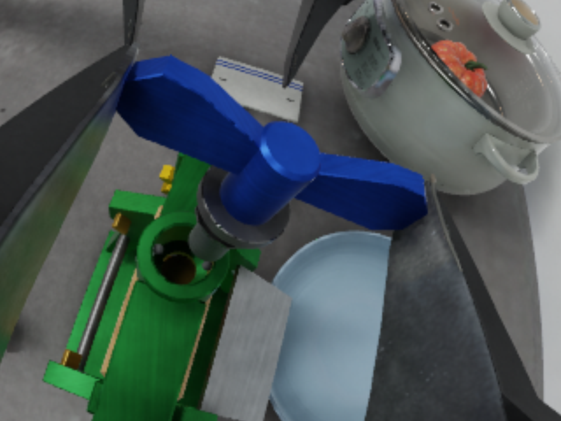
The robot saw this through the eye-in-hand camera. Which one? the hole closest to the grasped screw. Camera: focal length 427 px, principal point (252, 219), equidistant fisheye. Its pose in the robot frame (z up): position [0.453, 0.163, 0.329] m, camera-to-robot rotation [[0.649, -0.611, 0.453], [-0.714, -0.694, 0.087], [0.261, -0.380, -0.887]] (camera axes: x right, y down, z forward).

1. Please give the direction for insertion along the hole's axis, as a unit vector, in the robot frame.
[0.00, 0.00, -1.00]

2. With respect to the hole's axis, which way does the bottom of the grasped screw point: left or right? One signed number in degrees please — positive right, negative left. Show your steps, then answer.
Bottom at (205, 244)
50 mm back along its center line: (288, 153)
If it were straight, that would be at (247, 161)
The difference has a component of 35.5 px right
At about 4.92 px/mm, that's 35.5 / 4.92 = 7.2 mm
Its tail end leans asin(7.2 / 50) = 8° that way, so its bottom points left
So: -8

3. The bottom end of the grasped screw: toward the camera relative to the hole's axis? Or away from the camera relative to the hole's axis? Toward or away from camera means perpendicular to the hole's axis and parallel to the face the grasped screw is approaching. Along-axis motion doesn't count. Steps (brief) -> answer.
Bottom at (205, 244), hole at (183, 253)
Gap along the axis ≈ 7.7 mm
Pushed straight in, it lands at (201, 252)
Its miss has a component of 8.1 px away from the camera
Scale that way ≈ 2.97 px/mm
Offset = 8.1 / 2.97 = 2.7 mm
So: away

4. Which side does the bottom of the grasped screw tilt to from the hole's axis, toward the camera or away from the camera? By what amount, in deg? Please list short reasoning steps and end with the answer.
Bottom at (205, 244)
50 mm back along its center line: (288, 153)
If it were straight, that would be at (247, 161)
The difference has a component of 27.2 px away from the camera
At about 4.01 px/mm, that's 27.2 / 4.01 = 6.8 mm
Its tail end leans asin(6.8 / 50) = 8° that way, so its bottom points toward the camera
So: toward, 8 deg

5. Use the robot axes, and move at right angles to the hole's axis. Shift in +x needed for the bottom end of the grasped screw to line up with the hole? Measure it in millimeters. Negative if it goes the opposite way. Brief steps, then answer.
Move right ≈ -5.1 mm, along [0.39, -0.92, 0.00]
Move away from the camera ≈ -2.7 mm, along [0.92, 0.39, 0.00]
x: -5.1 × 0.39 + -2.7 × 0.92 = -4.5 mm
So: -4.5

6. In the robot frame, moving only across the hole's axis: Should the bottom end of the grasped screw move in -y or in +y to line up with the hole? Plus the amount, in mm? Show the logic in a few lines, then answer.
Move right ≈ -5.1 mm, along [0.39, -0.92, 0.00]
Move away from the camera ≈ -2.7 mm, along [0.92, 0.39, 0.00]
y: -5.1 × -0.92 + -2.7 × 0.39 = 3.6 mm
So: +y, 3.6 mm

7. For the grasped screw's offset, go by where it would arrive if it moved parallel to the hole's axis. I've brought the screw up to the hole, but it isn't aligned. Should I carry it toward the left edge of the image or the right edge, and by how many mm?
The left edge, 5.1 mm

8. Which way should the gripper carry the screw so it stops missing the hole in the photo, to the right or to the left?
It should carry it to the left.

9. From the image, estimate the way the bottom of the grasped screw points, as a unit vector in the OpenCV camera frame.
[-0.43, 0.43, 0.79]

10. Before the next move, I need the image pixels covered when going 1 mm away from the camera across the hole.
3.0
